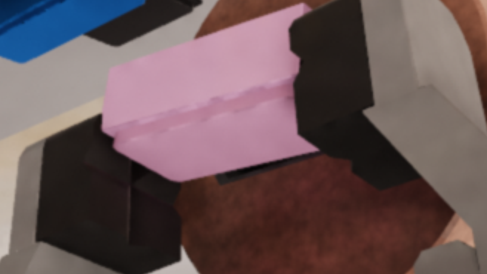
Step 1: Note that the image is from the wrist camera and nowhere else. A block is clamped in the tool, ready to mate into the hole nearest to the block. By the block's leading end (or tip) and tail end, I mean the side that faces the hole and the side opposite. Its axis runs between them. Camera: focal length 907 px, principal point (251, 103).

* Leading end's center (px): (268, 128)
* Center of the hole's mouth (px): (304, 112)
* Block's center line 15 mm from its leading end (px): (198, 80)
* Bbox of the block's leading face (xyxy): [178, 63, 372, 183]
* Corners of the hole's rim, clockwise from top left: (218, 102), (397, 35), (408, 123), (221, 180)
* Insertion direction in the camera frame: [0.65, 0.25, 0.71]
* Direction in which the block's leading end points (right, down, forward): [0.60, 0.42, 0.69]
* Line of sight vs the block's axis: 45 deg
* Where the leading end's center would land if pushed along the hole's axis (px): (309, 143)
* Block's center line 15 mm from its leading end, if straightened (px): (190, 100)
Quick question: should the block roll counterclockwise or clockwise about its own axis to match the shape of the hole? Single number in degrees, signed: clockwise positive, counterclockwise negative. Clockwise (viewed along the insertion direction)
-2
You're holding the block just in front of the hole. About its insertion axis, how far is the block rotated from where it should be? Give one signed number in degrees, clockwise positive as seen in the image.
+2°
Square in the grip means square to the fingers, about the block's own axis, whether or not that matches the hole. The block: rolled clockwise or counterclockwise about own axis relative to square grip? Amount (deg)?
Clockwise, 9 deg
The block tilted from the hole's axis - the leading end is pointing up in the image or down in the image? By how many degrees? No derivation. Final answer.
Down, 10 deg
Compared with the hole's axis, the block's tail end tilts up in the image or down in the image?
Up
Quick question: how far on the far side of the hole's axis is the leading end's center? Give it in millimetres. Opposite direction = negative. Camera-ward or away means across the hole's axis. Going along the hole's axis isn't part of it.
-3
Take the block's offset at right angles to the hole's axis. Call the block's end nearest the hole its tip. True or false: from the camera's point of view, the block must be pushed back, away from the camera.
True
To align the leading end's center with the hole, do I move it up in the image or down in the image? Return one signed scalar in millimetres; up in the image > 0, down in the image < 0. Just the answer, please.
4
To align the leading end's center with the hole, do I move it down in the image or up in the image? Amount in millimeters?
Up, 4 mm
